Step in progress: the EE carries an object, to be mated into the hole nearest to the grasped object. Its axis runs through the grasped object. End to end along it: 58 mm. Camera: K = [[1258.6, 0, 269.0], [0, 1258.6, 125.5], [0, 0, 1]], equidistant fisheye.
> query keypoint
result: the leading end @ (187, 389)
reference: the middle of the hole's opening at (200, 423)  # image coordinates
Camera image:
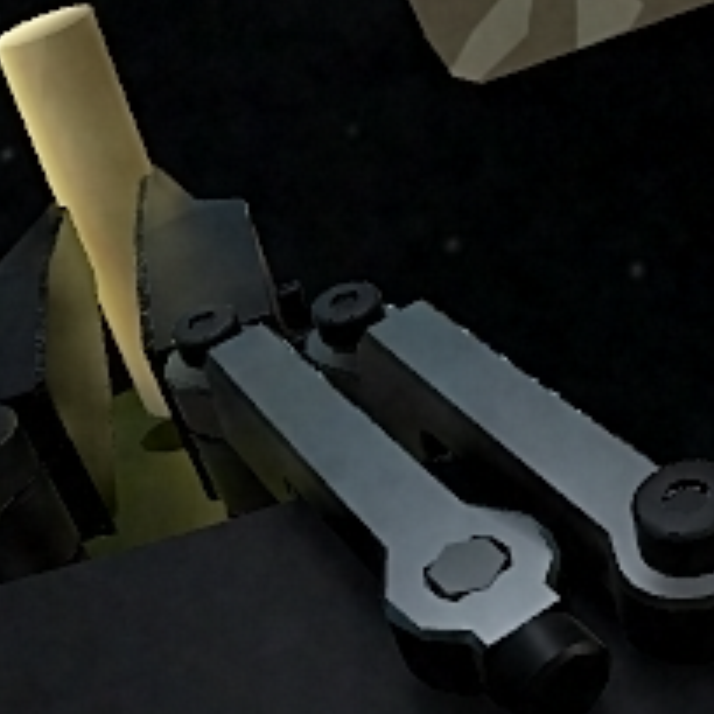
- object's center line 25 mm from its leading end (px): (127, 243)
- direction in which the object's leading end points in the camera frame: [0.31, 0.89, 0.33]
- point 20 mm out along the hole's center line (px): (154, 302)
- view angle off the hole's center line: 72 degrees
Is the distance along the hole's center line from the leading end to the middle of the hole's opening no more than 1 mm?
no
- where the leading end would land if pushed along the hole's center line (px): (203, 429)
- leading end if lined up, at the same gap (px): (185, 383)
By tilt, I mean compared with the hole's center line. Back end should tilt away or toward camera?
away
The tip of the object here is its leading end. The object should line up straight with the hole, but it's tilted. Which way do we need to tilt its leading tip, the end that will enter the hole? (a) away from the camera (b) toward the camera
b
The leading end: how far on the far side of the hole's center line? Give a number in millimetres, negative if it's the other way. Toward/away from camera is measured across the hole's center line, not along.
-3.3
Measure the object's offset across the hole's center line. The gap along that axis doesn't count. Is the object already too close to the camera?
Yes
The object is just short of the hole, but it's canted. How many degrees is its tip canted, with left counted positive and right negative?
-2°
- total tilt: 13 degrees
